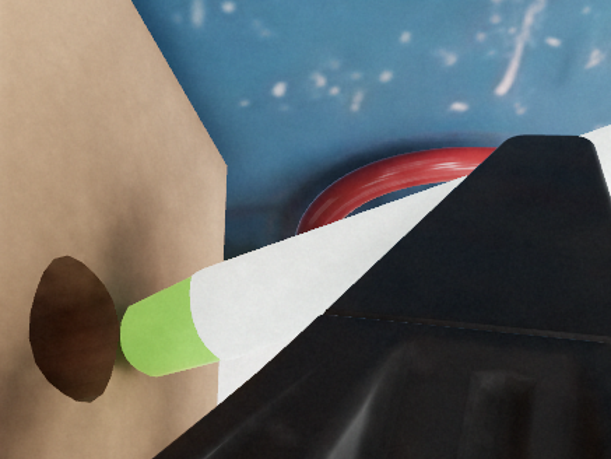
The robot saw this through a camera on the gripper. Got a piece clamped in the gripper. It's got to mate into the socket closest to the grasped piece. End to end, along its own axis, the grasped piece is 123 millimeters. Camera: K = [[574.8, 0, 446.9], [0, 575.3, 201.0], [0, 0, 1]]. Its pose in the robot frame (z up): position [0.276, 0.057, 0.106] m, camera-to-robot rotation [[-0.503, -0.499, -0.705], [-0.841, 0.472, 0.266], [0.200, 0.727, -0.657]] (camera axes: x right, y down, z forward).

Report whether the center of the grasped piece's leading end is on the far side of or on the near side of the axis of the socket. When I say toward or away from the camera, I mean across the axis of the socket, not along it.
far side
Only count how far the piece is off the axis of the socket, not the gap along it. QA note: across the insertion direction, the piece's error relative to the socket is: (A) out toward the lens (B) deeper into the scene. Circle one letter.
B
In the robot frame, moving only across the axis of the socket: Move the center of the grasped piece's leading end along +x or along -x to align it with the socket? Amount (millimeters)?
+x, 7.9 mm
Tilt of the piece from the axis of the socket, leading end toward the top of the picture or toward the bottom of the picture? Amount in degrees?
down, 8 deg
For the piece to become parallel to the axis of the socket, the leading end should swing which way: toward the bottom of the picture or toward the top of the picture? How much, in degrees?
up, 8 deg
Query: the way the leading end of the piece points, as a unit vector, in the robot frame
[0.35, 0.93, 0.10]
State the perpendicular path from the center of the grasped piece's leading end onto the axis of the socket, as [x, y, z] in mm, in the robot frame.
[7.9, -3.8, 2.2]
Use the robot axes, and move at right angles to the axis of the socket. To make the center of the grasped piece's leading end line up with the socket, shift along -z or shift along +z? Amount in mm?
+z, 2.2 mm
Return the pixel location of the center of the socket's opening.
(79, 328)
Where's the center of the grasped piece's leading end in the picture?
(138, 342)
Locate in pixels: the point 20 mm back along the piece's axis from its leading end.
(286, 289)
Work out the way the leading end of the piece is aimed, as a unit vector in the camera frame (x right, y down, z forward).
[-0.94, 0.34, -0.07]
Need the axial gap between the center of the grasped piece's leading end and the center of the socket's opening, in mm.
2.1 mm
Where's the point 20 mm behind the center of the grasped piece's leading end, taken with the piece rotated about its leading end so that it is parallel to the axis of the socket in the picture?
(291, 308)
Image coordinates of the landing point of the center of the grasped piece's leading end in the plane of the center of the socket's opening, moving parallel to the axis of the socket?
(121, 346)
